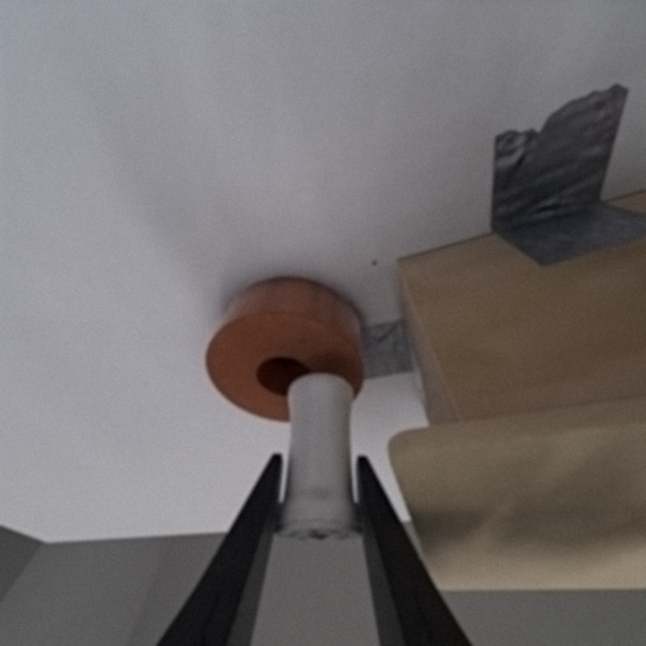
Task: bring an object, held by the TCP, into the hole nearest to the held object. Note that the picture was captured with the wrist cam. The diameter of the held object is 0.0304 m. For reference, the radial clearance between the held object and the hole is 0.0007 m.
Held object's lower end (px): [321, 390]
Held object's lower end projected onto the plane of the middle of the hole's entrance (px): [322, 368]
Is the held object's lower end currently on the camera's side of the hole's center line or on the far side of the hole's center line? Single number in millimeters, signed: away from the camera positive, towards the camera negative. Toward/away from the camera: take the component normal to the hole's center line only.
-11.3
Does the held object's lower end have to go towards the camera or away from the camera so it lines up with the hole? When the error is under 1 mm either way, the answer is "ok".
Away
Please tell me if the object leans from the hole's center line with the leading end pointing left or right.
Left
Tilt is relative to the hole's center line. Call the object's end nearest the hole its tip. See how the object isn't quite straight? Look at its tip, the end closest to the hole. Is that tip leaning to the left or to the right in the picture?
Left
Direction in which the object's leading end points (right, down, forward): [0.01, -0.71, 0.71]
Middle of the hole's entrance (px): [284, 377]
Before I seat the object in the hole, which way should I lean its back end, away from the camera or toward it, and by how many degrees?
Toward the camera, by 8 degrees.
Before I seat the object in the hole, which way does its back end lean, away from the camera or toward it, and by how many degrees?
Away from the camera, by 8 degrees.
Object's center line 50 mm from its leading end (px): [318, 516]
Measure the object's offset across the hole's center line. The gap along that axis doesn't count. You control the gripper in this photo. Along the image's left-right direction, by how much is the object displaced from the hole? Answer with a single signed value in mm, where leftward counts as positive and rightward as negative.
-19.2 mm
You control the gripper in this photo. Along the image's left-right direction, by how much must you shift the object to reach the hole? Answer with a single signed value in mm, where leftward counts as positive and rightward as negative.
+19.2 mm
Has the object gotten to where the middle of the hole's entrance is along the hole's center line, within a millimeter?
No
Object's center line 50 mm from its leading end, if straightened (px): [313, 509]
